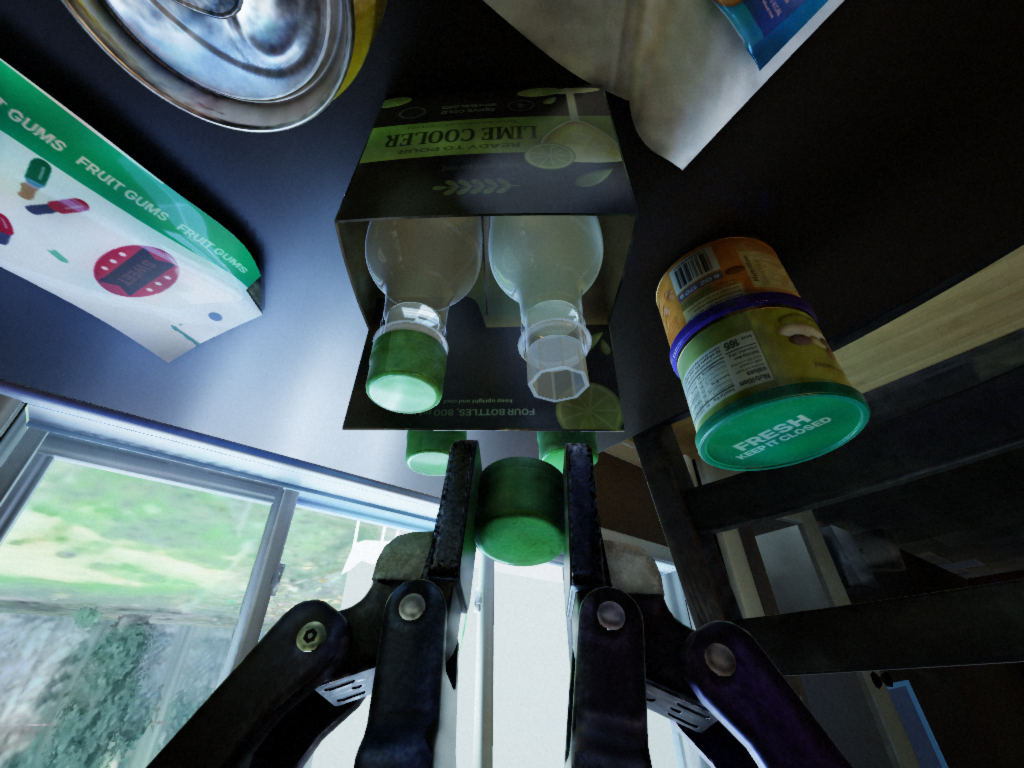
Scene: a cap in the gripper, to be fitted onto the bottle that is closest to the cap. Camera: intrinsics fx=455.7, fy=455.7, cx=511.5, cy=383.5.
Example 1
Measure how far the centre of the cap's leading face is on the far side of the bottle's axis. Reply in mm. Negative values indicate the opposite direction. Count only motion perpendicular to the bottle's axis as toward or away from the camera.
-2.0
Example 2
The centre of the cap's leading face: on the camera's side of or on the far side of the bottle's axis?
Camera's side
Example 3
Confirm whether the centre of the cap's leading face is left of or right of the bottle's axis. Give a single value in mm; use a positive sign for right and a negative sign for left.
-13.3
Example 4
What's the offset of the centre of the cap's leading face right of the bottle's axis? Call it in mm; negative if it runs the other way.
-13.3
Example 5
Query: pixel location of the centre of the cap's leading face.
(522, 487)
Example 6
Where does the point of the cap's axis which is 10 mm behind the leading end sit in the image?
(520, 516)
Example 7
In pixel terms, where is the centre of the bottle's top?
(558, 384)
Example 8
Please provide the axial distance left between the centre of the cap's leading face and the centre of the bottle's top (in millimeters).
36.7
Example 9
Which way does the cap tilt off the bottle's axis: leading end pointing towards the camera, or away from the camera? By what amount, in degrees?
17° away
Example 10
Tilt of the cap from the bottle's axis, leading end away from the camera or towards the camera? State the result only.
Away
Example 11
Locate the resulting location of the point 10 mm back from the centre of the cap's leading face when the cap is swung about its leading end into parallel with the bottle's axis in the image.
(523, 522)
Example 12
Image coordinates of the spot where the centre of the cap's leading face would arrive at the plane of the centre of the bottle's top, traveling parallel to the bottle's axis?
(518, 384)
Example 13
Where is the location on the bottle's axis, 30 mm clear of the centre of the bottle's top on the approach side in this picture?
(566, 466)
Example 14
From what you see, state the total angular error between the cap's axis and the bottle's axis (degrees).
17
